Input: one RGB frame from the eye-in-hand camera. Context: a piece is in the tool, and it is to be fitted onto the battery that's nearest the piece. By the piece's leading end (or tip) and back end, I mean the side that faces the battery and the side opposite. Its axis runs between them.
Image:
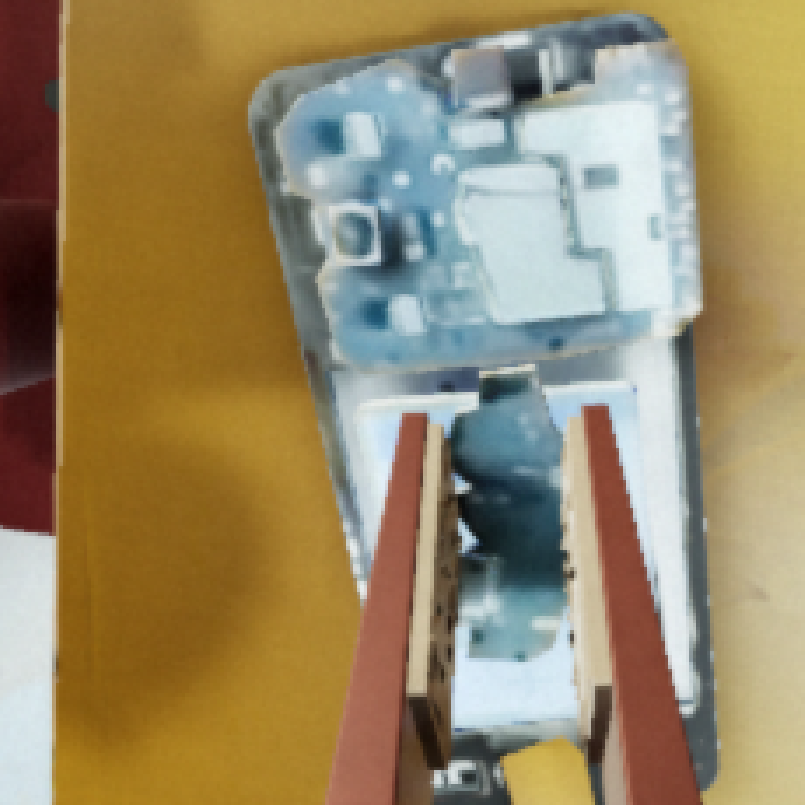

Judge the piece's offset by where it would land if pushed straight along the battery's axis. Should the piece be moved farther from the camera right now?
Yes

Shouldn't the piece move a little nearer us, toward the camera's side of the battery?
No

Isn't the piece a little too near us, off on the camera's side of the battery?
Yes
